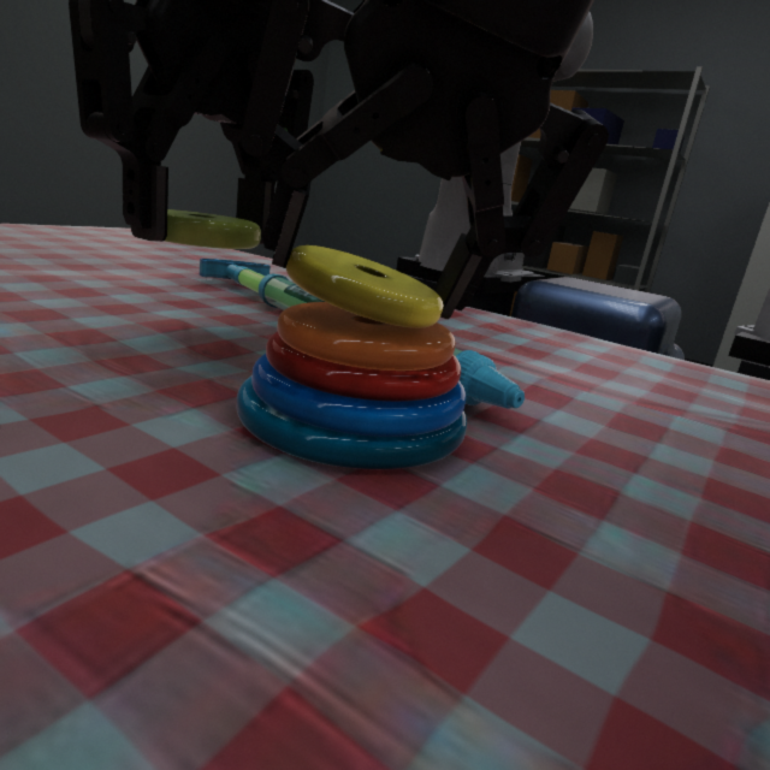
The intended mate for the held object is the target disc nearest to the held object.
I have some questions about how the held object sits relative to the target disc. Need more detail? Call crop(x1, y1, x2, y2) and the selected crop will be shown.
crop(120, 100, 470, 450)
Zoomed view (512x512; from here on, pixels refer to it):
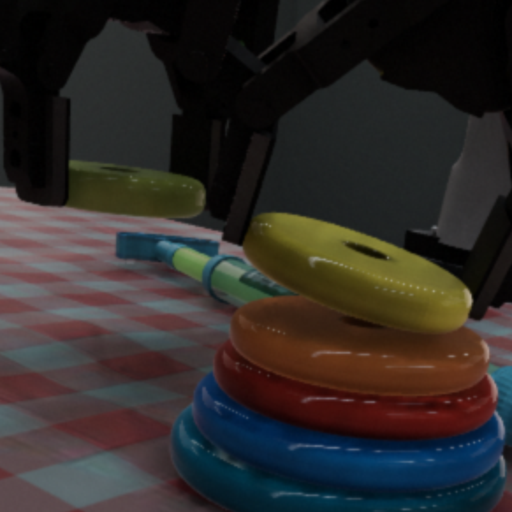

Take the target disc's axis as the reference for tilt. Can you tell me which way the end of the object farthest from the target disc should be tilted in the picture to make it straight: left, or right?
Left

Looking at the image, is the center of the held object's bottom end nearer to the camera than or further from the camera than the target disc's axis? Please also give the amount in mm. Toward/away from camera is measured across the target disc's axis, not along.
Can't tell exactly from this view: somewhere between 7 mm nearer and 5 mm further. A closer look or another angle would help.

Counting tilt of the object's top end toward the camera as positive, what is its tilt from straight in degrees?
2°

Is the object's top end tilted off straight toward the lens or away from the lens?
Toward the lens, 2 degrees.

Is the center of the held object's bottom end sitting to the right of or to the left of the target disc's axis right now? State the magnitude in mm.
5 mm left

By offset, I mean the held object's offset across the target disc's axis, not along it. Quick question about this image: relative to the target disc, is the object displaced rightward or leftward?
It's displaced leftward.

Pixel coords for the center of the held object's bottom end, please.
(352, 290)

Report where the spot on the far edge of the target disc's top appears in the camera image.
(365, 299)

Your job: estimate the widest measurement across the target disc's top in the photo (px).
250

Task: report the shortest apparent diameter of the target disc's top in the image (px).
53

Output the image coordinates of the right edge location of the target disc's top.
(486, 338)

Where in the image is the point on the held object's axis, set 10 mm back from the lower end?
(362, 261)

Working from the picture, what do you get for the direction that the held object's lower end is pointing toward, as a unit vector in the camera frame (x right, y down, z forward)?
[-0.33, 0.88, 0.33]

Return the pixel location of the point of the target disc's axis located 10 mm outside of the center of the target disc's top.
(367, 292)

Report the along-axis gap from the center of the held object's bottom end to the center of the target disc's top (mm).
11

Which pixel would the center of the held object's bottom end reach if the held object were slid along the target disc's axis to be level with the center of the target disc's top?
(348, 323)
